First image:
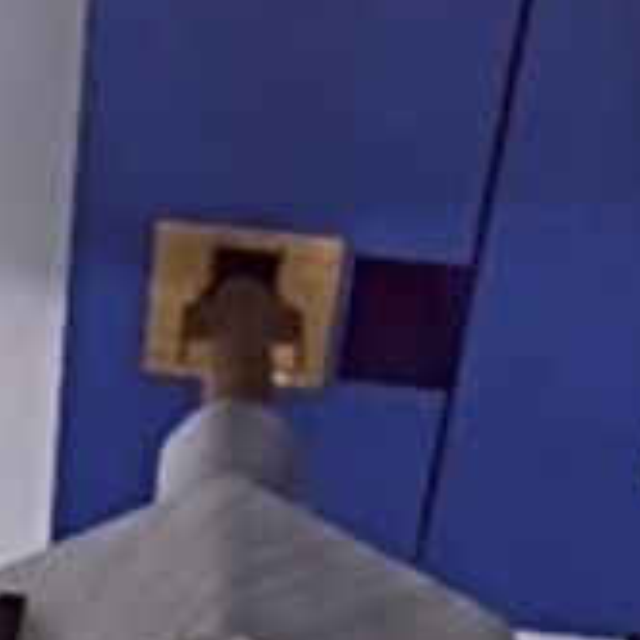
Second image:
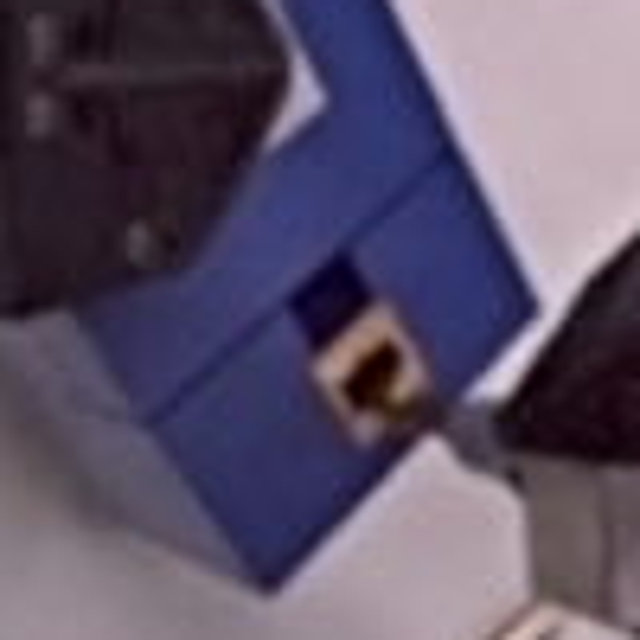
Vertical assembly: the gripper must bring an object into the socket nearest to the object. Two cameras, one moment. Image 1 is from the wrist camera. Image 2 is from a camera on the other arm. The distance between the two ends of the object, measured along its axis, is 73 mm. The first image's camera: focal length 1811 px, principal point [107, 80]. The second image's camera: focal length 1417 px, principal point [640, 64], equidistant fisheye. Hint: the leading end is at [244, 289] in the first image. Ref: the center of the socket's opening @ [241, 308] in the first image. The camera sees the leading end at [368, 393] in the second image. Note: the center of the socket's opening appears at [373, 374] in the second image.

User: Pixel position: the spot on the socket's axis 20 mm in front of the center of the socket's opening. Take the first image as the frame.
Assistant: [238, 439]

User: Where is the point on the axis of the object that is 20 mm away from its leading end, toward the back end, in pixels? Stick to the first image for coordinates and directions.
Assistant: [238, 408]

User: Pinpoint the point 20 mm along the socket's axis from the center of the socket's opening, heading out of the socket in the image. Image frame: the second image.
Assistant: [453, 392]

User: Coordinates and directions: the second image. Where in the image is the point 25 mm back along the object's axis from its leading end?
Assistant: [465, 428]

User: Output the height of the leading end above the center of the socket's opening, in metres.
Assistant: 0.0027 m

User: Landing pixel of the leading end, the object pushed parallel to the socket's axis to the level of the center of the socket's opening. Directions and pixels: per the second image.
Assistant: [358, 390]

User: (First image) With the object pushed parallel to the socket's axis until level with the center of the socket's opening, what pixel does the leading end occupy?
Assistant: [244, 273]

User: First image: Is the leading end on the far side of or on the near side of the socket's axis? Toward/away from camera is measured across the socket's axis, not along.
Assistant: near side

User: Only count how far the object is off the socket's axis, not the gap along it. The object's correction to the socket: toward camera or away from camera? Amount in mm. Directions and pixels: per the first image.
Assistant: Away from camera, 4.0 mm.

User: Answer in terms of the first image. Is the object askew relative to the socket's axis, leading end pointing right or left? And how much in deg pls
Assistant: right, 1°

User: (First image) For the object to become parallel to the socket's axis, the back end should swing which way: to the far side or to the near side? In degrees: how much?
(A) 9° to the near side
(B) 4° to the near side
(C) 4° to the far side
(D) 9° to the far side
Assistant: C
